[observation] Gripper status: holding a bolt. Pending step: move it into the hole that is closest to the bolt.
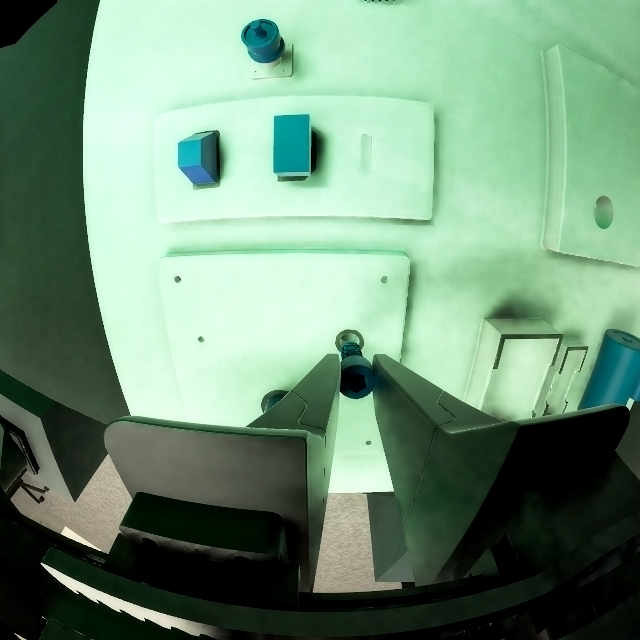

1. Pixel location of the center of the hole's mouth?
(349, 342)
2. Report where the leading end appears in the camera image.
(350, 350)
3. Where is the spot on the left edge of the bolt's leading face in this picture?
(340, 352)
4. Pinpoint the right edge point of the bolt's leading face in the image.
(360, 349)
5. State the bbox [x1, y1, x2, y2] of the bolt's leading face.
[340, 341, 360, 360]
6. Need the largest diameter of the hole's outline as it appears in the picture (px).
20 px
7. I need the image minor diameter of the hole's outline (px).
18 px
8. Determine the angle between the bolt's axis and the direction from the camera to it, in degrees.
23°
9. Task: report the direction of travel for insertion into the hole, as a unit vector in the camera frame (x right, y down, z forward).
[0.03, -0.37, 0.93]
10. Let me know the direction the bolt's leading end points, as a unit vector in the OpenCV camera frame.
[0.03, -0.29, 0.96]
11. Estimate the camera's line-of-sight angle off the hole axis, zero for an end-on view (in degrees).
26°
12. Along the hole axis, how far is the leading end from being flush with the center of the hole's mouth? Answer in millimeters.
12 mm
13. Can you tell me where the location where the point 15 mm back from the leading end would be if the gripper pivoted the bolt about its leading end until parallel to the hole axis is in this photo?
(353, 369)
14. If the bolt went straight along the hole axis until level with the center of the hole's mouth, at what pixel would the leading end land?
(348, 338)
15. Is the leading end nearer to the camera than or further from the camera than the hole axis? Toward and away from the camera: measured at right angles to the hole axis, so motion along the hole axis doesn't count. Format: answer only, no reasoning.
Nearer
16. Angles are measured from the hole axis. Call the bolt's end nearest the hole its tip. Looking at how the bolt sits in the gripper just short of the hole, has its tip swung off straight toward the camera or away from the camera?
Its tip has swung 5° away from the camera.
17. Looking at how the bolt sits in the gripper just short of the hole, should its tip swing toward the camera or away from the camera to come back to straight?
Its tip should swing 5° toward the camera.
